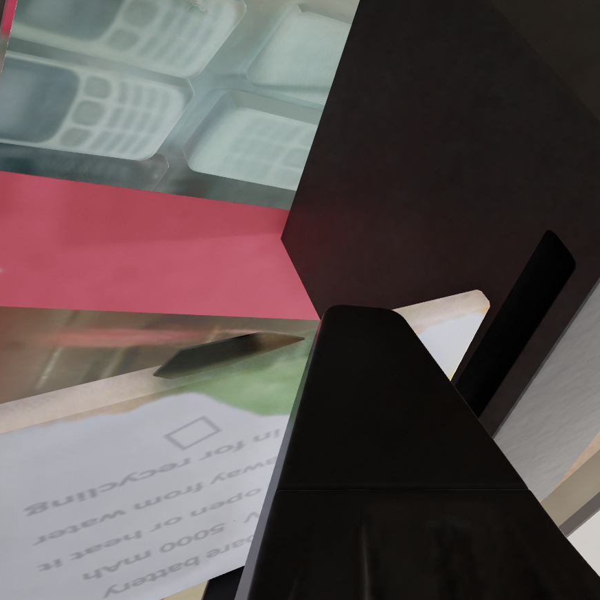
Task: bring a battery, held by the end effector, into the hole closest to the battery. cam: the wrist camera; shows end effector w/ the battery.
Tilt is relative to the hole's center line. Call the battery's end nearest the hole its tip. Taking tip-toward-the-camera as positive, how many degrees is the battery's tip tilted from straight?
-2 degrees

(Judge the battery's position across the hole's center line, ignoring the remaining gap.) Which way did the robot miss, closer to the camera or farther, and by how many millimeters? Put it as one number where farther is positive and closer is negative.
+2 mm

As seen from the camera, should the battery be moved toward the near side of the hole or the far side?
near

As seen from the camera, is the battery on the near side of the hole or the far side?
far

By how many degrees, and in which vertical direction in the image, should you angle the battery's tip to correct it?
4° down

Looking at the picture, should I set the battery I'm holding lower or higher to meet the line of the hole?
higher
